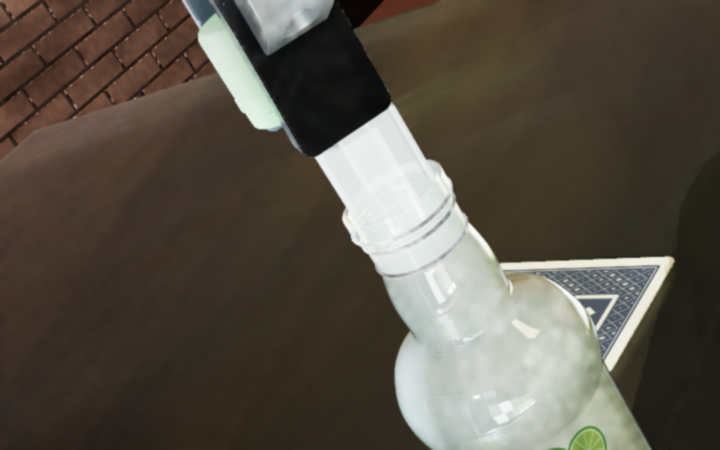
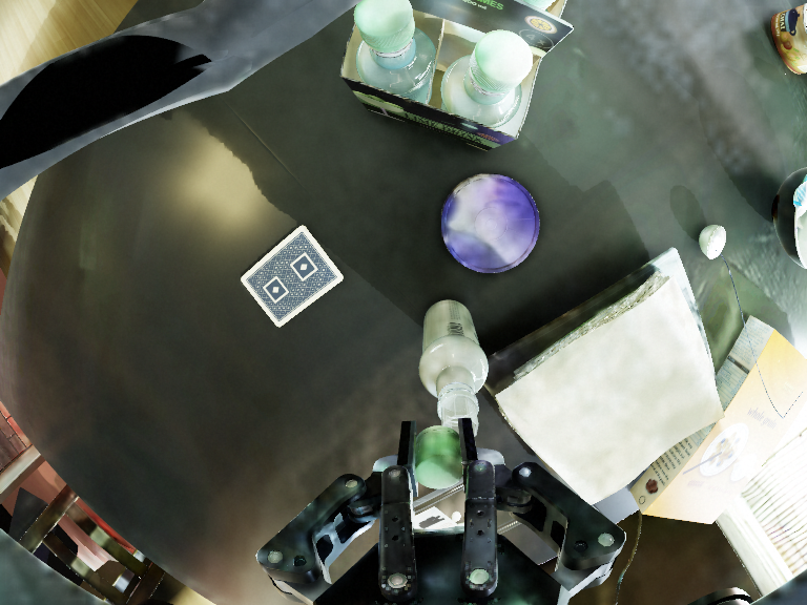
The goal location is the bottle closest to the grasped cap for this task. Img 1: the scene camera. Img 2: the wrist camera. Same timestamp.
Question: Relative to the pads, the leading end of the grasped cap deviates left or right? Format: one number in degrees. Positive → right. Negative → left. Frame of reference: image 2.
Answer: 0
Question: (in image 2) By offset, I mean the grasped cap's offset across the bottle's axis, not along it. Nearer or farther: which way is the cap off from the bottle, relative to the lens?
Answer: Farther
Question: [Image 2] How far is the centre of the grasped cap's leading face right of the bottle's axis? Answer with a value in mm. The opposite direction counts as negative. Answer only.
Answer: -12.2
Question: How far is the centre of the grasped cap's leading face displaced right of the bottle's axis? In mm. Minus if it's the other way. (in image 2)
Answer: -12.2
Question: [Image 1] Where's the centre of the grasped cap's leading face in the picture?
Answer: (303, 95)
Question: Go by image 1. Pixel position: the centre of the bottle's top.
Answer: (350, 125)
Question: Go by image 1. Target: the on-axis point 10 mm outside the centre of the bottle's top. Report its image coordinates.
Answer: (325, 85)
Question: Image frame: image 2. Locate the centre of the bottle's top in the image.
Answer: (460, 429)
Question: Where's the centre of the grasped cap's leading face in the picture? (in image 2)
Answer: (438, 443)
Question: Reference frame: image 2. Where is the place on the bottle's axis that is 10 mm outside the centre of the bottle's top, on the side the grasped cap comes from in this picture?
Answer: (461, 440)
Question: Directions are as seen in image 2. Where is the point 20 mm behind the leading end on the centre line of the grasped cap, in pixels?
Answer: (438, 469)
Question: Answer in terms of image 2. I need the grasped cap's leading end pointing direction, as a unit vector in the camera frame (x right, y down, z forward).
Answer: [0.06, -0.33, 0.94]
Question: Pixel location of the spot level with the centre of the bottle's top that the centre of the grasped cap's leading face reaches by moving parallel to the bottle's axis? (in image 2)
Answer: (438, 435)
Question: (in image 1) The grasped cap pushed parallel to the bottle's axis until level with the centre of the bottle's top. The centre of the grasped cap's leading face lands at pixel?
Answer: (320, 122)
